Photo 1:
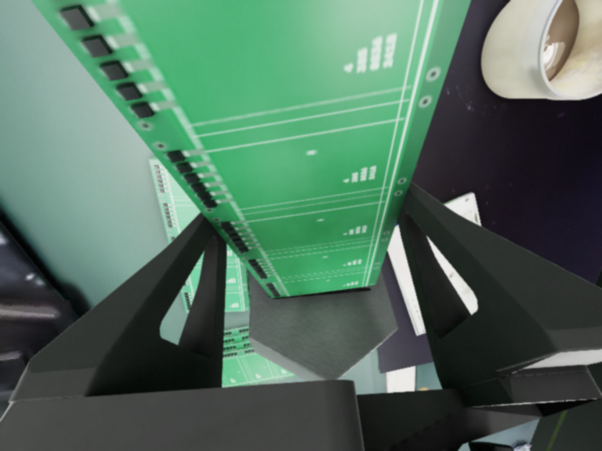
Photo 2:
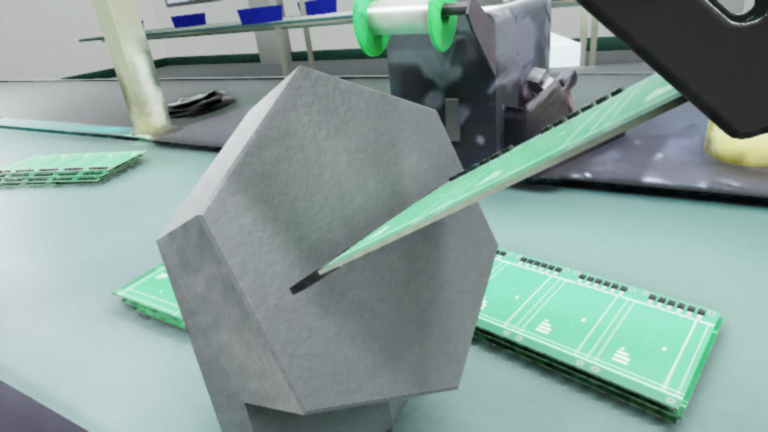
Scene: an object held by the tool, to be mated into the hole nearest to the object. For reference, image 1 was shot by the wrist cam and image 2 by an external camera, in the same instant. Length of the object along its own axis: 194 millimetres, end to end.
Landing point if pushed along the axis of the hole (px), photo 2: [377, 224]
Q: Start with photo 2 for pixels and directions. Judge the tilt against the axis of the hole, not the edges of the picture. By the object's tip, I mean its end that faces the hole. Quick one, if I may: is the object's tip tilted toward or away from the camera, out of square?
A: Toward
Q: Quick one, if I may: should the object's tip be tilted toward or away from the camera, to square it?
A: Away
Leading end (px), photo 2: [394, 219]
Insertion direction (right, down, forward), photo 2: [-0.62, 0.20, 0.76]
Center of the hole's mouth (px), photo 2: [383, 233]
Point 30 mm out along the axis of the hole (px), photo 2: [444, 216]
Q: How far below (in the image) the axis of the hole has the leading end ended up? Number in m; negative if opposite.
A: -0.003
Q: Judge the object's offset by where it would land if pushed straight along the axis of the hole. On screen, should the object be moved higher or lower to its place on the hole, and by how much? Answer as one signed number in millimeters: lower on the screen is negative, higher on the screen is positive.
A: -3 mm
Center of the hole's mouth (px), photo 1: [320, 291]
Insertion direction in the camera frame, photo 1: [-0.04, 0.61, 0.79]
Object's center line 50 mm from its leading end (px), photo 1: [317, 266]
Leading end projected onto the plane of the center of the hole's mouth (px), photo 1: [321, 296]
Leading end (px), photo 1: [322, 291]
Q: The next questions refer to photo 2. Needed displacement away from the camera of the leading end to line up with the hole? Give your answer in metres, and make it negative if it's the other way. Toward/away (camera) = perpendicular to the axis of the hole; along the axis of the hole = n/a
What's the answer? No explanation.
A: 0.001
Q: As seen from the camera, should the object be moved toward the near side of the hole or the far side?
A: far
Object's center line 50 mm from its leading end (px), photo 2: [524, 153]
